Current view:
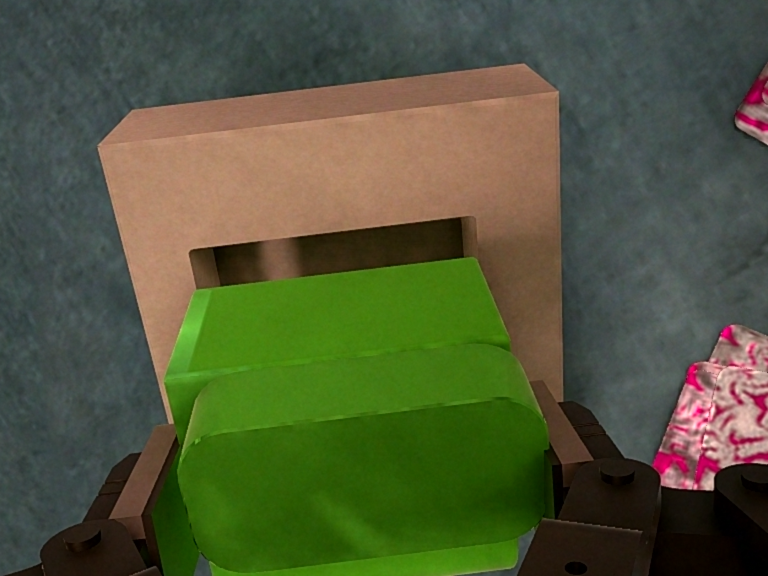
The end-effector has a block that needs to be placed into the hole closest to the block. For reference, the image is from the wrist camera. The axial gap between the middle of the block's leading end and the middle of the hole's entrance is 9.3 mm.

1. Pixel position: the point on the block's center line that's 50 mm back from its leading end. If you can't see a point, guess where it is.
[360, 551]
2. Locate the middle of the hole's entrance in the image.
[350, 361]
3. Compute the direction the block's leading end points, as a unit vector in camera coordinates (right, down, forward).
[-0.06, -0.42, 0.90]
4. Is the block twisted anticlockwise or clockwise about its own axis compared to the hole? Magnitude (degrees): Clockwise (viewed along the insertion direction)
0°
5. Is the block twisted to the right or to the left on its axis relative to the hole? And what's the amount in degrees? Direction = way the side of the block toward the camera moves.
0°
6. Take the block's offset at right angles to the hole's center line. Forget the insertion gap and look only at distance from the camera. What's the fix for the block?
Move it toward the camera.
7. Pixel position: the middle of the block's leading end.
[352, 396]
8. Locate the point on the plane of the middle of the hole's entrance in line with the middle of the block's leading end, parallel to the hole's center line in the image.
[351, 375]
